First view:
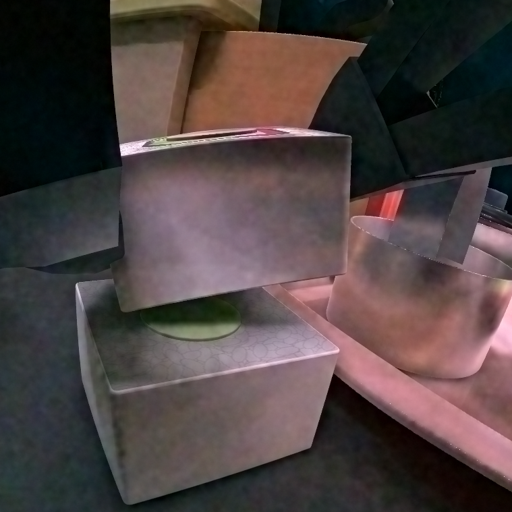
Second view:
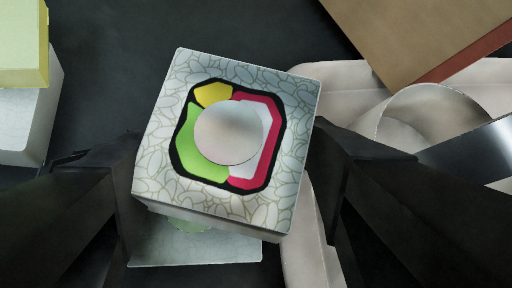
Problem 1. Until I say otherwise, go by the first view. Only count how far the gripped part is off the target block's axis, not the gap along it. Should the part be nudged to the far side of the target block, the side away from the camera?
No
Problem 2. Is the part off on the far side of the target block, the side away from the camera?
Yes
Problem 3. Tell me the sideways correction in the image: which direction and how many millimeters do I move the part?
Left, 4 mm
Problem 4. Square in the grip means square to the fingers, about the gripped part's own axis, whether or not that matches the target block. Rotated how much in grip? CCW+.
-16°
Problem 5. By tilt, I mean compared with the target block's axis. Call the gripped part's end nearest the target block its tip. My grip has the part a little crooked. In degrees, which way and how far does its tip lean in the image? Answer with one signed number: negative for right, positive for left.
-13°
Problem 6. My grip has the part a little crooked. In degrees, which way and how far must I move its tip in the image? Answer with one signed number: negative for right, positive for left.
13°
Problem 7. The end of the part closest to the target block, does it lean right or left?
It leans right.
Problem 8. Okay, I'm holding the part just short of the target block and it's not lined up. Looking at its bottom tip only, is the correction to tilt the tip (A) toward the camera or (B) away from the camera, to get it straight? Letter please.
A
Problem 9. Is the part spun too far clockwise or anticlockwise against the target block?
clockwise
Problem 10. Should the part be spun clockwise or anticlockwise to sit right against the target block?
anticlockwise
